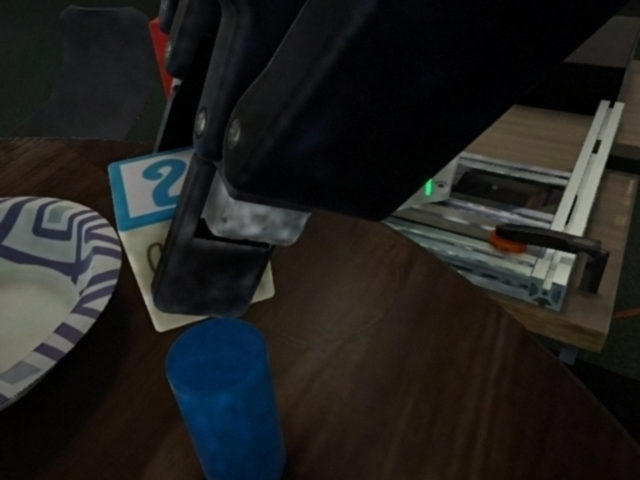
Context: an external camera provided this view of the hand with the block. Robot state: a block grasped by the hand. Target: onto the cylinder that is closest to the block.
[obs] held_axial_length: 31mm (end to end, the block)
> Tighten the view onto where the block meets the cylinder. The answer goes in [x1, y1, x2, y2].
[20, 100, 380, 460]
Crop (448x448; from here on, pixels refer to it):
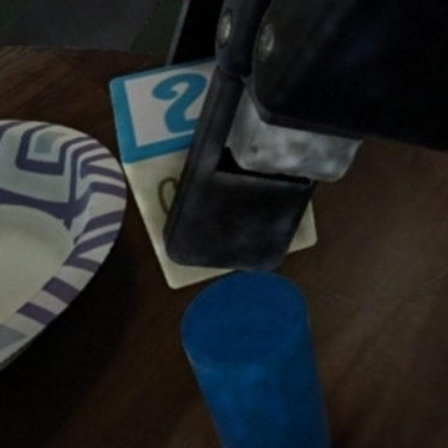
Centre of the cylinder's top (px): [243, 315]
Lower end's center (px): [230, 221]
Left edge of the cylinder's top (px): [180, 335]
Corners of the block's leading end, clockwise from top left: [151, 199], [278, 162], [319, 245], [171, 294]
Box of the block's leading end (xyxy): [151, 162, 319, 294]
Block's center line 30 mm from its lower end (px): [197, 101]
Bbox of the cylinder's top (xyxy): [180, 269, 305, 368]
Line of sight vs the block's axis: 49.3 deg
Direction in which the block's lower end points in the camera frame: [0.07, 0.78, 0.63]
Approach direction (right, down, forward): [0.06, 0.78, 0.62]
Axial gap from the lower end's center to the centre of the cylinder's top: 25.6 mm
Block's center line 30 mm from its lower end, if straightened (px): [198, 100]
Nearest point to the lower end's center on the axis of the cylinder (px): [221, 234]
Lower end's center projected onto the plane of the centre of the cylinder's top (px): [251, 301]
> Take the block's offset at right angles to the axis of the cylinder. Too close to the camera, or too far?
Too far.
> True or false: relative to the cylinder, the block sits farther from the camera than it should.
True
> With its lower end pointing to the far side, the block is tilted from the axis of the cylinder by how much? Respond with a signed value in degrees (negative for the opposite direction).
0.4
